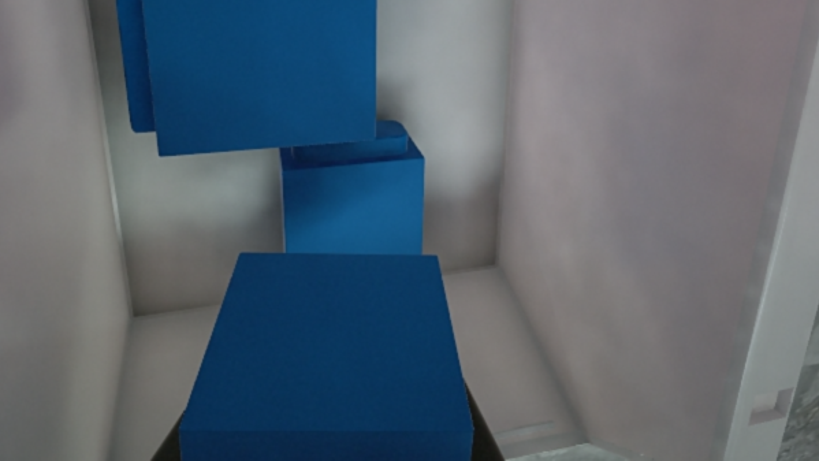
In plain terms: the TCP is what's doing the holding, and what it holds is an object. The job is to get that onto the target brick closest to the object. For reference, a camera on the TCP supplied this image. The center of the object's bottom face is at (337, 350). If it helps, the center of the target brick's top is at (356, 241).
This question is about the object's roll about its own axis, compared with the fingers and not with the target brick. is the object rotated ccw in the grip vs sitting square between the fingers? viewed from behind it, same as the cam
no
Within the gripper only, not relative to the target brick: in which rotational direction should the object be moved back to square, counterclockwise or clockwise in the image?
Counterclockwise
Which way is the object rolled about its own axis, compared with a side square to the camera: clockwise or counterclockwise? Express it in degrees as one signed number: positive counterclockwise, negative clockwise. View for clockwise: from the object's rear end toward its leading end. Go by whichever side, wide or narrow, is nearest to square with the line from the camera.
2
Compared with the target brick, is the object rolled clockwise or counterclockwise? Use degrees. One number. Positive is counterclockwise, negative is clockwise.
-2
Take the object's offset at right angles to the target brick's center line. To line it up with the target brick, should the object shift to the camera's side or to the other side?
the other side
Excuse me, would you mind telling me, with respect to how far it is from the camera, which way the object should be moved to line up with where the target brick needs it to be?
Farther from the camera
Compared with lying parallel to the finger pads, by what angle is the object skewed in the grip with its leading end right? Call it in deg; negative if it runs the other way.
0
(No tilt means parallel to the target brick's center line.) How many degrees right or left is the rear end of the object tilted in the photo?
11° left.
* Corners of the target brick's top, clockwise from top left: (280, 169), (426, 156), (421, 303), (288, 323)
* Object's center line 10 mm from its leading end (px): (334, 400)
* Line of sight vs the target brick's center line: 34°
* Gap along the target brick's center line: 33 mm
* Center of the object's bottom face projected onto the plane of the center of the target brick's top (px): (316, 242)
